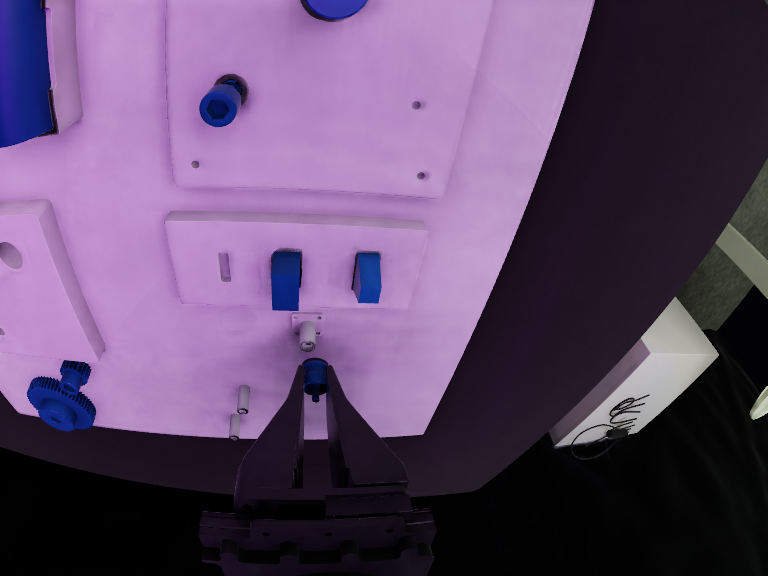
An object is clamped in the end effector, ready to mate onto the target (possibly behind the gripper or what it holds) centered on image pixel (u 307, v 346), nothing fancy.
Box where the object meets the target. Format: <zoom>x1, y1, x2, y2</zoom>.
<zoom>270, 330, 370, 430</zoom>
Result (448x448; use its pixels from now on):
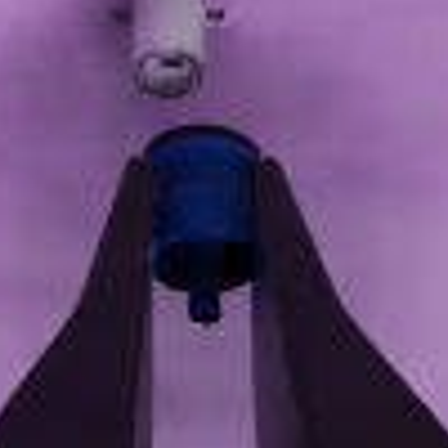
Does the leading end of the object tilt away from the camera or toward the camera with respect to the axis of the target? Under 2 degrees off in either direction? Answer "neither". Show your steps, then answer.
Leading end at (201,158)
20 mm back along its center line: (204,303)
If it were straight, that would be at (207,303)
The difference has a component of 0.1 px away from the camera
At about 4.93 px/mm, that's 0.1 / 4.93 = 0.0 mm
Its rear end leans asin(0.0 / 20) = 0° that way
So: neither
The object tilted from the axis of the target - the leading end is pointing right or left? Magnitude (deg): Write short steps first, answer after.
Leading end at (201,158)
20 mm back along its center line: (204,303)
If it were straight, that would be at (207,303)
The difference has a component of 3.0 px left
At about 9.18 px/mm, that's 3.0 / 9.18 = 0.3 mm
Its rear end leans asin(0.3 / 20) = 1° that way, so its leading end points right
So: Right, 1 degree
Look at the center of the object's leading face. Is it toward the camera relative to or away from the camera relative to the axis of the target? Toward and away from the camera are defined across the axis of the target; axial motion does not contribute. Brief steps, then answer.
Leading end at (201,158), target at (169,75)
Gap along the axis ≈ 8.4 mm
Pushed straight on, it lands at (199,103)
Its miss has a component of 27.6 px away from the camera
Scale that way ≈ 5.41 px/mm
Offset = 27.6 / 5.41 = 5.1 mm
So: Away
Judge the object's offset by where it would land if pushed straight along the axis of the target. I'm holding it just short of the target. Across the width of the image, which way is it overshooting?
To the right.
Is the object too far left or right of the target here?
right
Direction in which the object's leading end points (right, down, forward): [-0.13, -0.66, 0.74]
